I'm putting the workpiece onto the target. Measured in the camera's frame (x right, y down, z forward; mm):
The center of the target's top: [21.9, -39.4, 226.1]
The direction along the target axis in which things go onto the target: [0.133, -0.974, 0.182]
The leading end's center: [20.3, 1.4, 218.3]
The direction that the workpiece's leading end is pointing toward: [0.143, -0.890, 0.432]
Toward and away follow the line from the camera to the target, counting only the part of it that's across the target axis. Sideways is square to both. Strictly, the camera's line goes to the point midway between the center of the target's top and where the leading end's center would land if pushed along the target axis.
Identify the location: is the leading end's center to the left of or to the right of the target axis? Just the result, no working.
right
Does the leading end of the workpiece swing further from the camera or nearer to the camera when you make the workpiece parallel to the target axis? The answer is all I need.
nearer
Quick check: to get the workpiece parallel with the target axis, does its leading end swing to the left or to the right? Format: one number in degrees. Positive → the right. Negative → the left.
0.0
